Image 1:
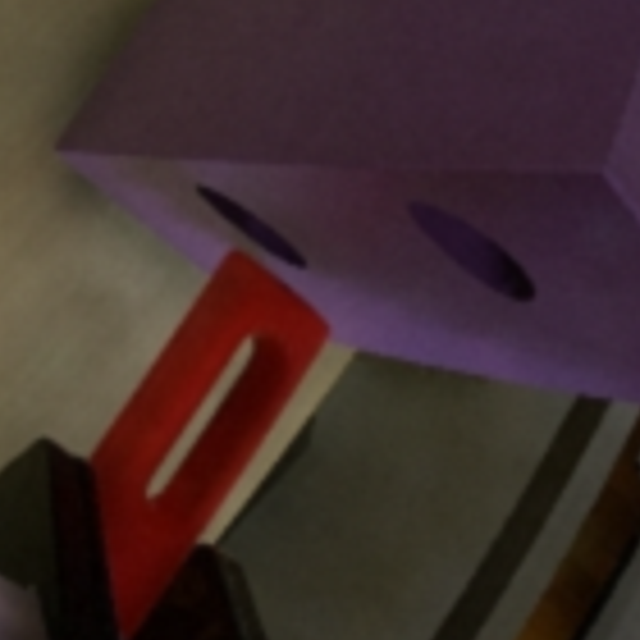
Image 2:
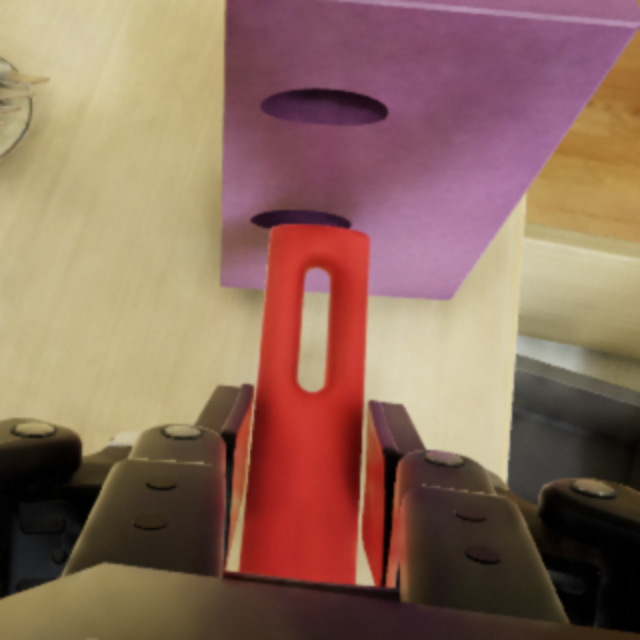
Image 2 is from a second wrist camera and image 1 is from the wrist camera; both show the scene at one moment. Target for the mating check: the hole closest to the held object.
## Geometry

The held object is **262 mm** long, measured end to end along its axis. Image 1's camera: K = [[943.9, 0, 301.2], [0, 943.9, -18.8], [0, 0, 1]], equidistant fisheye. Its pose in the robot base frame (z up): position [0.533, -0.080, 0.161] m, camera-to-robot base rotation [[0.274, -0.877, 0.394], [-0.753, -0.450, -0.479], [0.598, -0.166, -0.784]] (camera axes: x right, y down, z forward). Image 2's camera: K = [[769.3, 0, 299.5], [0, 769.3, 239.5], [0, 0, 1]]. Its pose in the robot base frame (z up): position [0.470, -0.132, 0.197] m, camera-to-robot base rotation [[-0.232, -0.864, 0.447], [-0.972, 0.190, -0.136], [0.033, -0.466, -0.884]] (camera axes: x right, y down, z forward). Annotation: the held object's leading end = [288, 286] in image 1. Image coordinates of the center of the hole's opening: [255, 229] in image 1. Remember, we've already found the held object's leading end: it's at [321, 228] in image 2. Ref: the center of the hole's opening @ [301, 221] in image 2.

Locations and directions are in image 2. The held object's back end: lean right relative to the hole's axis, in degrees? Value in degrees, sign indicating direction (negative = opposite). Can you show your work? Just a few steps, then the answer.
Leading end at [321, 228]
50 mm back along its center line: [302, 466]
If it were straight, that would be at [319, 465]
The difference has a component of 17.1 px left
At about 5.38 px/mm, that's 17.1 / 5.38 = 3.2 mm
Its back end leans asin(3.2 / 50) = 4° that way, so its leading end points right
So: -4
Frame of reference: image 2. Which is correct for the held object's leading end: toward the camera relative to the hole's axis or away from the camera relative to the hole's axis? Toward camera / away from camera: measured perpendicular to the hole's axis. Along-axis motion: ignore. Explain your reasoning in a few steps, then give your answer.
Image 2: leading end at [321, 228], hole at [301, 221]
Image 1: leading end at [288, 286], hole at [255, 229]
Let g be the gap along the axis, d the offset away from image 2's camera, and s the offset to the right in image 2
s ≈ 4.5 mm
In image 2 it looks 1.4 mm out along the axis: 0.87 g + 0.49 d - 0.01 s = 1.4
In image 1 it looks 8.2 mm across the axis (right is positive): -0.48 d + 0.88 s = 8.2
Solving: g = 6.6 mm, d = -8.8 mm
So: Toward
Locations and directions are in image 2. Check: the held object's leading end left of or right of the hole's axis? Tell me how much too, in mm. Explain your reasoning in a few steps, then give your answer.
Leading end at [321, 228], hole at [301, 221]
Gap along the axis ≈ 6.6 mm
Pushed straight in, it lands at [321, 201]
Its miss has a component of 20.0 px right
Scale that way ≈ 4.46 px/mm
Offset = 20.0 / 4.46 = 4.5 mm
So: 4.5 mm right
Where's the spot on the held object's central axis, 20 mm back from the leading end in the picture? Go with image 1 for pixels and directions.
[211, 403]
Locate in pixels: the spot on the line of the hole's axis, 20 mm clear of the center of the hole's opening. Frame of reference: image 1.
[188, 343]
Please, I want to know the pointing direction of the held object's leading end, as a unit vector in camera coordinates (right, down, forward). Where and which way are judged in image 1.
[0.52, -0.70, 0.49]
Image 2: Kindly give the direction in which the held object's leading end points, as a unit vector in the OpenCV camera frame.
[0.08, -0.90, 0.43]
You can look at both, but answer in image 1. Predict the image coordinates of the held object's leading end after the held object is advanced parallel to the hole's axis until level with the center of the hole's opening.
[310, 247]
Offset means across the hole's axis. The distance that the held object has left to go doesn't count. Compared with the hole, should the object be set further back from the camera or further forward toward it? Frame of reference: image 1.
Further back
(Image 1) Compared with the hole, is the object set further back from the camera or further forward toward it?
Further forward
